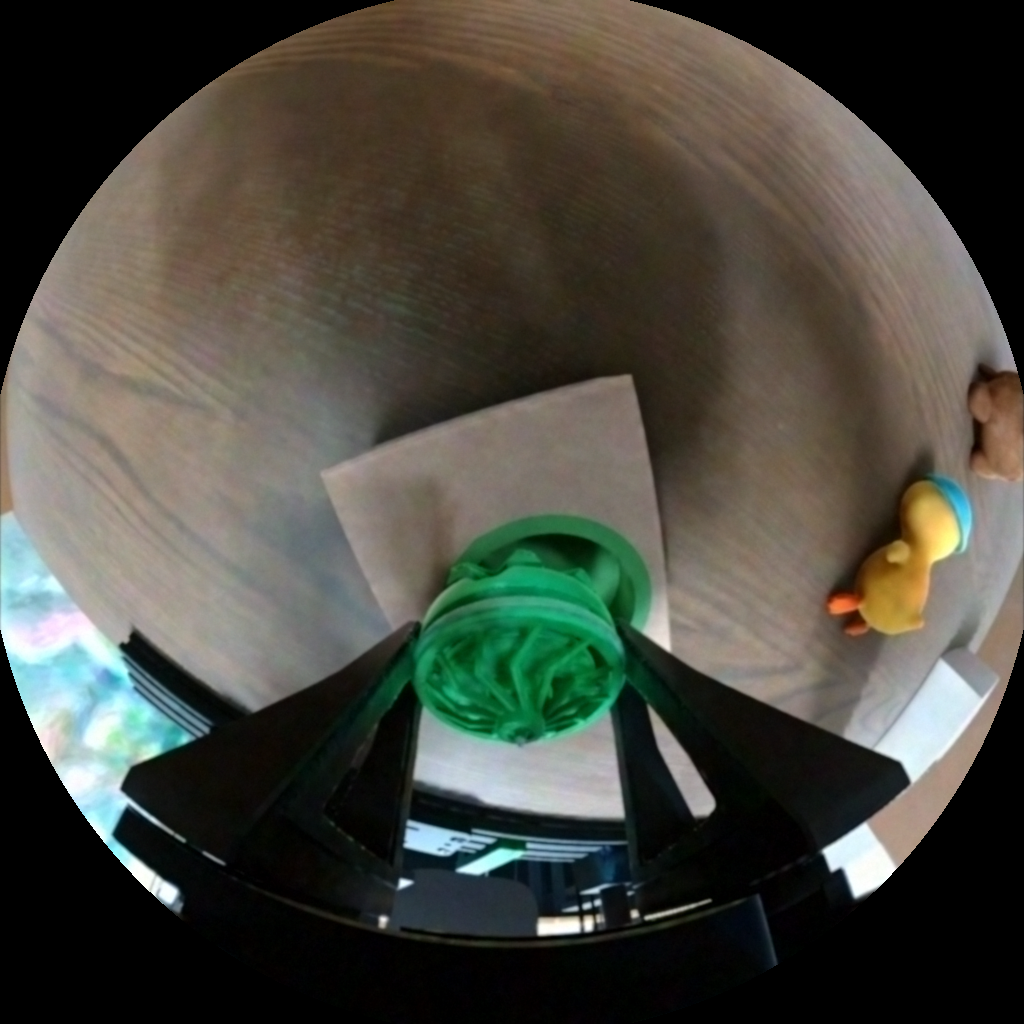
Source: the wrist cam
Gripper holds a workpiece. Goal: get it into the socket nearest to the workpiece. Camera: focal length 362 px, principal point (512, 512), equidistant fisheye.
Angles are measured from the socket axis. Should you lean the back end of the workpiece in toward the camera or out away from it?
toward

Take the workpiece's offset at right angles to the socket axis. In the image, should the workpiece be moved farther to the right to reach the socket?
Yes
